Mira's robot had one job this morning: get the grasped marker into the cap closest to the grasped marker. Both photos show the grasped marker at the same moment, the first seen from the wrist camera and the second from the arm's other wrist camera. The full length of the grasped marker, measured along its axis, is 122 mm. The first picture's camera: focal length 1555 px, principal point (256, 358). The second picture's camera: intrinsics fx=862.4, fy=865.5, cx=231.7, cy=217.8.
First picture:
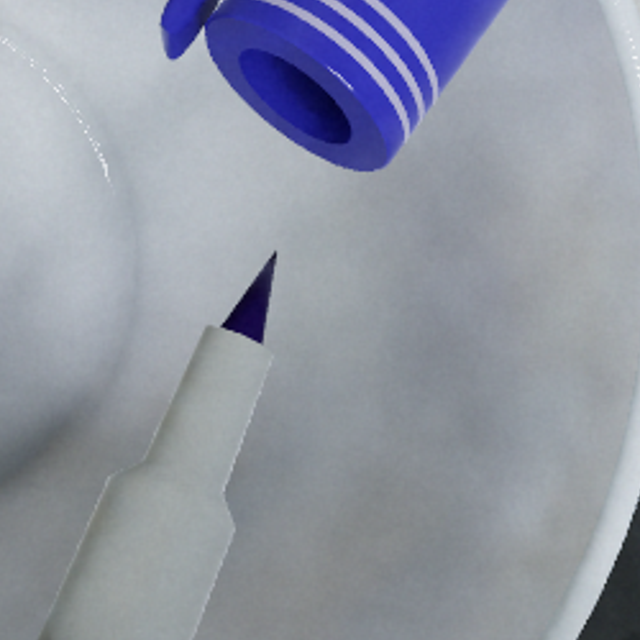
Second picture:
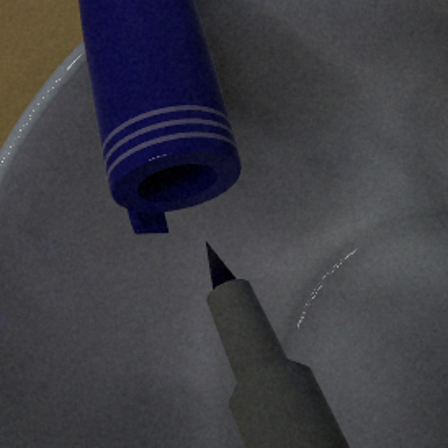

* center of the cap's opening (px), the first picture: (294, 97)
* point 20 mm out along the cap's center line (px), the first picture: (141, 293)
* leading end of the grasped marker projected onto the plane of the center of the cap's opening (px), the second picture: (186, 160)
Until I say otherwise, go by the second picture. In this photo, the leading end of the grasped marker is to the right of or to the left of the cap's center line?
right
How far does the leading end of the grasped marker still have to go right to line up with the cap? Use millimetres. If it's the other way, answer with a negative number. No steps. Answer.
-1.8
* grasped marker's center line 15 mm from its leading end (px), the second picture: (250, 343)
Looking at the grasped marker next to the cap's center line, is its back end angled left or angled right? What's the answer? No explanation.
right
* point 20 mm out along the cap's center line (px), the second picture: (210, 324)
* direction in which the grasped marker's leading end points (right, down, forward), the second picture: [-0.36, -0.76, 0.53]
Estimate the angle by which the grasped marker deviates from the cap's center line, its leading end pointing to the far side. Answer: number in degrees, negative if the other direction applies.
11
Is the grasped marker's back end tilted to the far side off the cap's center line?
no
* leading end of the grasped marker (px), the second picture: (205, 240)
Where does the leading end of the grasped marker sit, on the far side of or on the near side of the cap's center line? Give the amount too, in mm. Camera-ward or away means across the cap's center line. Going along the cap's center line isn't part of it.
6.4 mm to the near side
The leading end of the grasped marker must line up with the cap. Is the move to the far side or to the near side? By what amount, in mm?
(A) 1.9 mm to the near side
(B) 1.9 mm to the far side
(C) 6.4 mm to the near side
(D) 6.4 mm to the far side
D
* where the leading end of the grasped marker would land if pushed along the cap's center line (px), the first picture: (363, 134)
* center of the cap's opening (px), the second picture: (177, 183)
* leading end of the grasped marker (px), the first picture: (278, 246)
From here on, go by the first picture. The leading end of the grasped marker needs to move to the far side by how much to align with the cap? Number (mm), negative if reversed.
2.9
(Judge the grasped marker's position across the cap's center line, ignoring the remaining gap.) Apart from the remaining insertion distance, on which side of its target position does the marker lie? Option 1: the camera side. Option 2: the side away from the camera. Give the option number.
1
